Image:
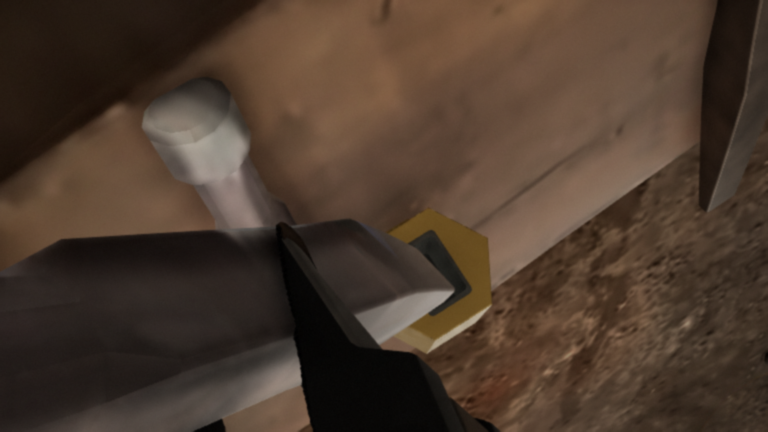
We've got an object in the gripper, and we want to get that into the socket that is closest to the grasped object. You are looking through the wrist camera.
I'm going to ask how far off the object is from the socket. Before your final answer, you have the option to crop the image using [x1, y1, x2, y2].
[310, 170, 510, 370]
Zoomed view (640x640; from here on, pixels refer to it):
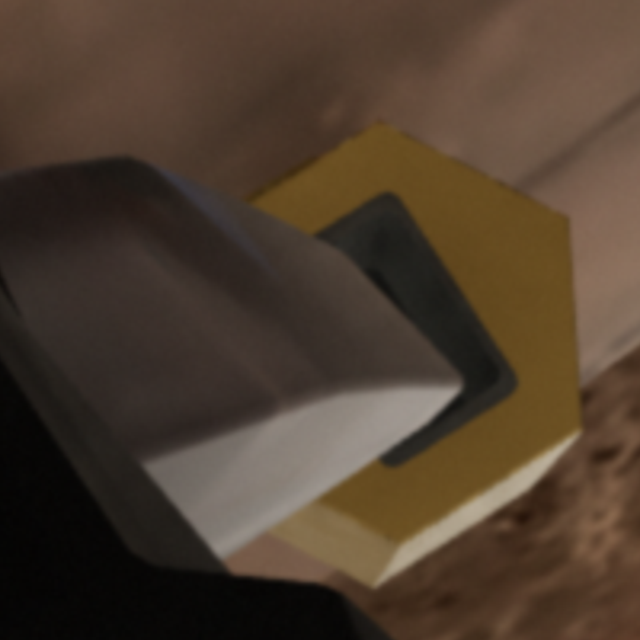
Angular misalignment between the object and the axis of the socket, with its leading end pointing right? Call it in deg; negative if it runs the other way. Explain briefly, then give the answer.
Leading end at (380, 337)
50 mm back along its center line: (243, 369)
If it were straight, that would be at (425, 204)
The difference has a component of 181.9 px left
At about 16.0 px/mm, that's 181.9 / 16.0 = 11.4 mm
Its rear end leans asin(11.4 / 50) = 13° that way, so its leading end points right
Answer: 13
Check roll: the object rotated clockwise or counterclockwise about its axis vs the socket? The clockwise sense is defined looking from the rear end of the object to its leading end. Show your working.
Across its leading end, its midline runs from (315, 269) to (446, 406)
Matched to the socket, that would run from (329, 258) to (432, 417)
So it's rolled about 11° counterclockwise
Answer: Counterclockwise
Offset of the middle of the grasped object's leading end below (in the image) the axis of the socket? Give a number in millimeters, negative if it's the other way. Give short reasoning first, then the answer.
Leading end at (380, 337), socket at (390, 328)
Gap along the axis ≈ 4.9 mm
Pushed straight in, it lands at (377, 347)
Its miss has a component of 19.4 px toward the bottom of the picture
Scale that way ≈ 12.24 px/mm
Offset = 19.4 / 12.24 = 1.6 mm
Answer: 1.6
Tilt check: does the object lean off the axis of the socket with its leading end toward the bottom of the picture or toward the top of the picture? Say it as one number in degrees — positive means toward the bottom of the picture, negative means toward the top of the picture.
-12
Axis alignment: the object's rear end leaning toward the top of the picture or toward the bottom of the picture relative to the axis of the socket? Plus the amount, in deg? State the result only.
Down, 12°
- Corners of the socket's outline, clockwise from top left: (275, 277), (392, 205), (505, 378), (388, 452)
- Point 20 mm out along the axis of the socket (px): (406, 282)
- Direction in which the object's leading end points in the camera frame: [0.22, 0.02, 0.98]
